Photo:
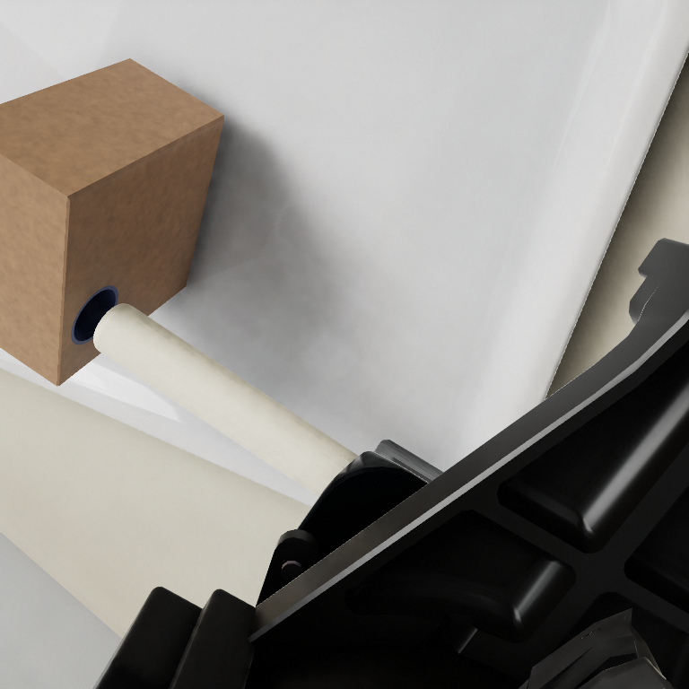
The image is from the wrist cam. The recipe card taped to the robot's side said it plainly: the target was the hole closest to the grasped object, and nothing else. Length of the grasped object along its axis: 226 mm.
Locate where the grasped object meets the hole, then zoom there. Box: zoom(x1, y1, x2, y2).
zoom(10, 200, 280, 470)
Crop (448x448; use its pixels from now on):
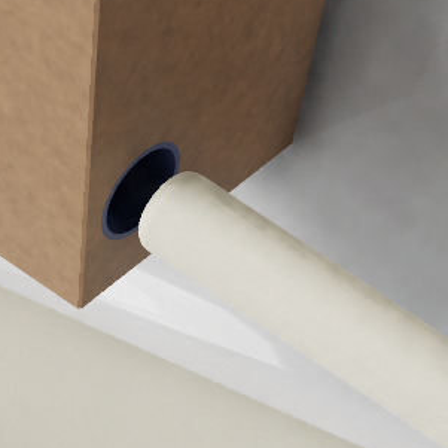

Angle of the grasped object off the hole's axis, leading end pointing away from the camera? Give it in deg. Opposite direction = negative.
-5

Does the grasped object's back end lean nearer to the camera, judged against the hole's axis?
no

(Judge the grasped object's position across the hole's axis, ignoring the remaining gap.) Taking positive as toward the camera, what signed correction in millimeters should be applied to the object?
-5.2 mm

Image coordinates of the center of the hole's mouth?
[141, 191]

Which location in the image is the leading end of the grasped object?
[160, 203]

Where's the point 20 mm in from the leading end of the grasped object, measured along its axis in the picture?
[268, 274]

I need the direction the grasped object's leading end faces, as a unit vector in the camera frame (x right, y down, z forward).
[-0.84, -0.55, 0.04]

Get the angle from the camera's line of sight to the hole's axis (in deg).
65

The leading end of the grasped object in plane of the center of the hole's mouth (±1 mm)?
no

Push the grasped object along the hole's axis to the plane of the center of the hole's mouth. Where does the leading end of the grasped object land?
[129, 182]

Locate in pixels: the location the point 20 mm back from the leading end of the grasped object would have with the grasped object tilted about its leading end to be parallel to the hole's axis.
[266, 273]
